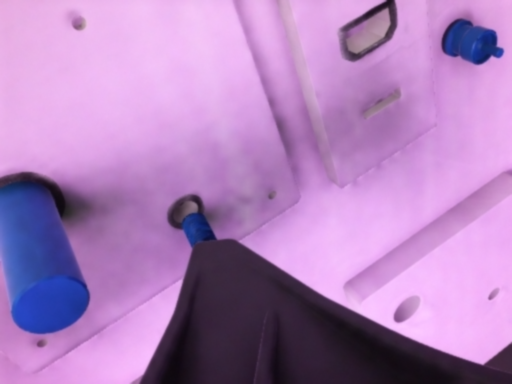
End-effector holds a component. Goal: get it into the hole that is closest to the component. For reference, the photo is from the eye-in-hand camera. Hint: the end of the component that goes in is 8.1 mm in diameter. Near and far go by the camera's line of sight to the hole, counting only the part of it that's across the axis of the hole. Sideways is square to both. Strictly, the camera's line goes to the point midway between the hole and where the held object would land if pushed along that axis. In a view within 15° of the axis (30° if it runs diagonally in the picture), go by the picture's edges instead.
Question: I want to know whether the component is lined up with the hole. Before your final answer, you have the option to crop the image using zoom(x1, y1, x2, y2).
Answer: zoom(110, 160, 210, 260)
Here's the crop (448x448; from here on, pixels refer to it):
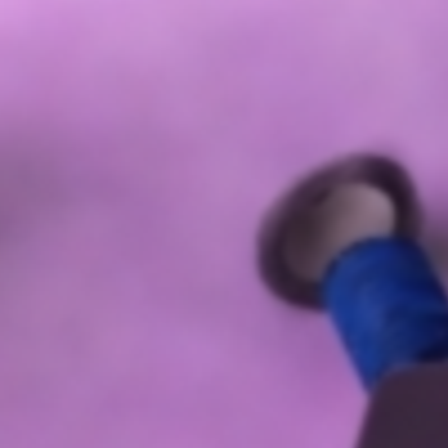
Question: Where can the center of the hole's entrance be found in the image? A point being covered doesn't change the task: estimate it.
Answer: (341, 236)
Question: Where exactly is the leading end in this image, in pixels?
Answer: (374, 277)
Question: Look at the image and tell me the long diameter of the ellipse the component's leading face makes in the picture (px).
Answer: 114
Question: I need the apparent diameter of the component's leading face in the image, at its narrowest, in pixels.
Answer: 85
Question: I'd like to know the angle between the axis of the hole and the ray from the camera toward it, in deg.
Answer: 39.9
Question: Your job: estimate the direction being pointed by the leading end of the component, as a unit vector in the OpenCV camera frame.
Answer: [-0.38, -0.53, 0.75]
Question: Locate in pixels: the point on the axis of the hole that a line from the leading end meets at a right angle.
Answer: (358, 260)
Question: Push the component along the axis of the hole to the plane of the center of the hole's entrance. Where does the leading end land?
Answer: (357, 253)
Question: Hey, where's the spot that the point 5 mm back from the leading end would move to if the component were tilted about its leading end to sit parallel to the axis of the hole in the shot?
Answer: (402, 314)
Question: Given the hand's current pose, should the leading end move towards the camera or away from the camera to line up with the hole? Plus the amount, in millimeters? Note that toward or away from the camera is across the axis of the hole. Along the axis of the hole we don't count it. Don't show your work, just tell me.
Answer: 2.2 mm towards
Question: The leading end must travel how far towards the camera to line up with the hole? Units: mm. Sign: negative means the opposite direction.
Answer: 2.2
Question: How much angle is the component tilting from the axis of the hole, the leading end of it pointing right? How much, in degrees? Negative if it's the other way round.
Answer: 6.1
